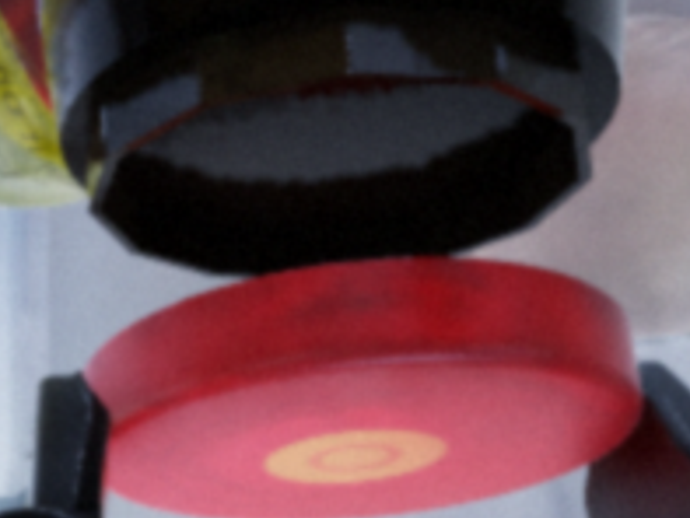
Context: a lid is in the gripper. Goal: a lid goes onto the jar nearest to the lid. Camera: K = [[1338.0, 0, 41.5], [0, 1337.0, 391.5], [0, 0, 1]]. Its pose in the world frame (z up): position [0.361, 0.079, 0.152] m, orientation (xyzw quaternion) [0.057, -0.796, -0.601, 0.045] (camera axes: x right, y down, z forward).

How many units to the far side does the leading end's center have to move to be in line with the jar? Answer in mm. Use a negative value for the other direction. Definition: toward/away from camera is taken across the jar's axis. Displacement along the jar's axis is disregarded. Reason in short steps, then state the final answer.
Leading end at [344, 371], jar at [333, 195]
Gap along the axis ≈ 18.2 mm
Pushed straight on, it lands at [335, 231]
Its miss has a component of 36.0 px to the far side
Scale that way ≈ 3.24 px/mm
Offset = 36.0 / 3.24 = 11.1 mm
=> -11.1
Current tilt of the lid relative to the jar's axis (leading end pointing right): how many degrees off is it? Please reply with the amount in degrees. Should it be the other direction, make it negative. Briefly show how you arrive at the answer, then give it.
Leading end at [344, 371]
10 mm back along its center line: [353, 449]
If it were straight, that would be at [350, 451]
The difference has a component of 3.6 px right
At about 8.66 px/mm, that's 3.6 / 8.66 = 0.4 mm
Its rear end leans asin(0.4 / 10) = 2° that way, so its leading end points left
=> -2
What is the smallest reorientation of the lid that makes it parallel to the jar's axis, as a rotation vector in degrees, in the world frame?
[-4, 1, 0]
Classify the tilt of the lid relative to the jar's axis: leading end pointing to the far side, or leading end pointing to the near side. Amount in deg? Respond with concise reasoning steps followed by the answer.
If it were straight, the lid would be seen about 74° from end-on
It's seen about 70° from end-on
Its rear end leans 74 - 70 = 4° to the near side, so its leading end points to the far side
=> 4 degrees to the far side
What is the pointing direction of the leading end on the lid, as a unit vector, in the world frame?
[0.01, 0.08, -1.00]
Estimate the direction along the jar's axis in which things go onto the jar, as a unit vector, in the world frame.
[0.00, 0.00, -1.00]
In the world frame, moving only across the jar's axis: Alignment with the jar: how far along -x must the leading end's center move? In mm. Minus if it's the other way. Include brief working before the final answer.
Move right ≈ 0.1 mm, along [-0.93, -0.37, 0.00]
Move to the far side ≈ -11.1 mm, along [-0.37, 0.93, 0.00]
x: 0.1 × -0.93 + -11.1 × -0.37 = 4.0 mm
=> -4.0
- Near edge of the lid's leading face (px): [336, 260]
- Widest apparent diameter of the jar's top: 504 px
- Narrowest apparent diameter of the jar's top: 201 px
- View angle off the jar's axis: 66 degrees
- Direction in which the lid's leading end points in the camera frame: [-0.03, -0.94, 0.34]
